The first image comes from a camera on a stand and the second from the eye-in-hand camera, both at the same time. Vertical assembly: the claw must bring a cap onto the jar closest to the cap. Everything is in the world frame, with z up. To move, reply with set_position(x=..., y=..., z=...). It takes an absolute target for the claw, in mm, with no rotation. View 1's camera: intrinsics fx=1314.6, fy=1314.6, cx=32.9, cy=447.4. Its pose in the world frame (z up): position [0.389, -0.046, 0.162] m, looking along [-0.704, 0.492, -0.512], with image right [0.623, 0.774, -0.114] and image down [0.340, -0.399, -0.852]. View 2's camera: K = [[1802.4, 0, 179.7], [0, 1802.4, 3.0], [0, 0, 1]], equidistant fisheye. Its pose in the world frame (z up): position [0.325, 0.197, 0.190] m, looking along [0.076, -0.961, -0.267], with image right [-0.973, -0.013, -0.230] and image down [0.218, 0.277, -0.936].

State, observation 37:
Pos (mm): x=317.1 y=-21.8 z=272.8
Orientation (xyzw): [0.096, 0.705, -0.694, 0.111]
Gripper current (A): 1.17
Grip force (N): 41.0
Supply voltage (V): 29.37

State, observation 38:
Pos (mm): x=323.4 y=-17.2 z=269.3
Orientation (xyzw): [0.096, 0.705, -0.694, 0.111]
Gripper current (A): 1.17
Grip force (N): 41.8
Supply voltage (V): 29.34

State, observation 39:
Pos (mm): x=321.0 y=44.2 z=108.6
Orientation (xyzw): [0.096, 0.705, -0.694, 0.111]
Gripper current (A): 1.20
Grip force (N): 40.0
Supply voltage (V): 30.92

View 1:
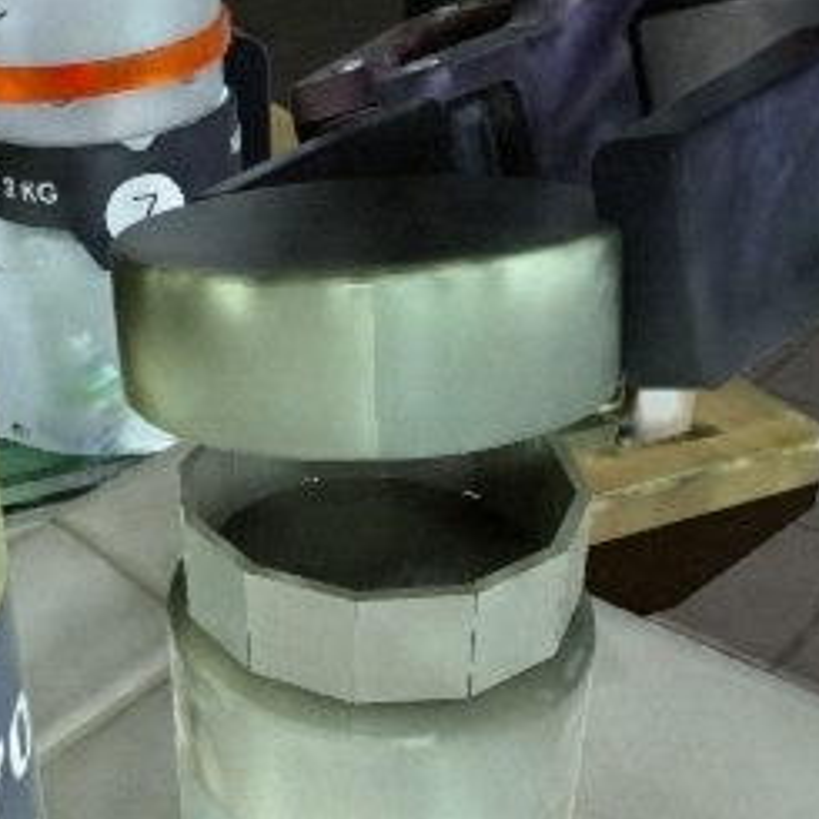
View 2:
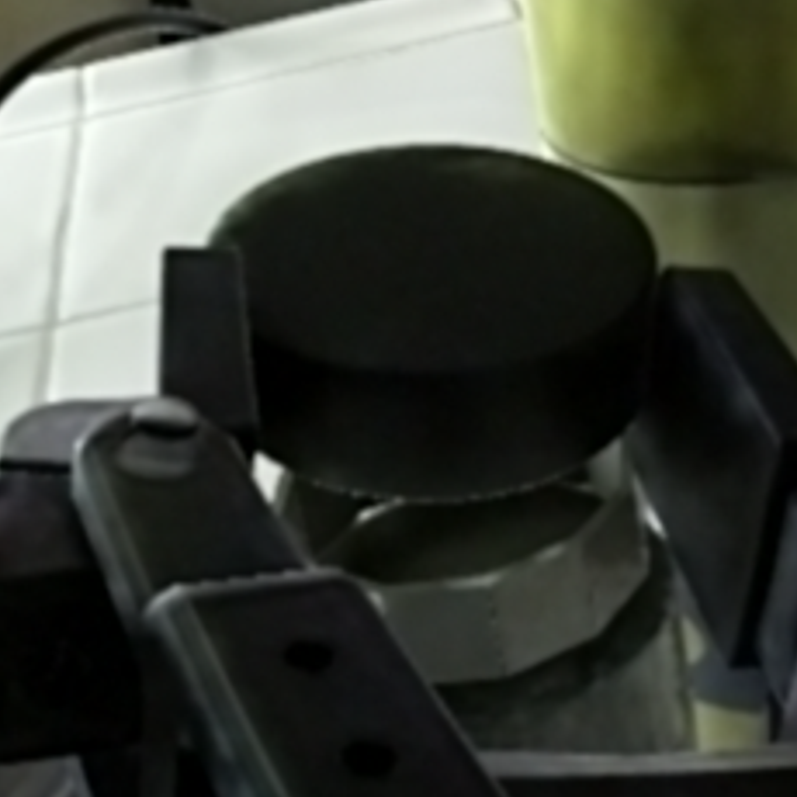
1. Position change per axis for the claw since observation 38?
x=-2.4 y=61.4 z=-160.7
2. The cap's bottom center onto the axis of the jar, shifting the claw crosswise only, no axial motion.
set_position(x=321.0, y=46.5, z=108.6)
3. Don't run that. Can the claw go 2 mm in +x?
set_position(x=323.0, y=44.2, z=108.6)
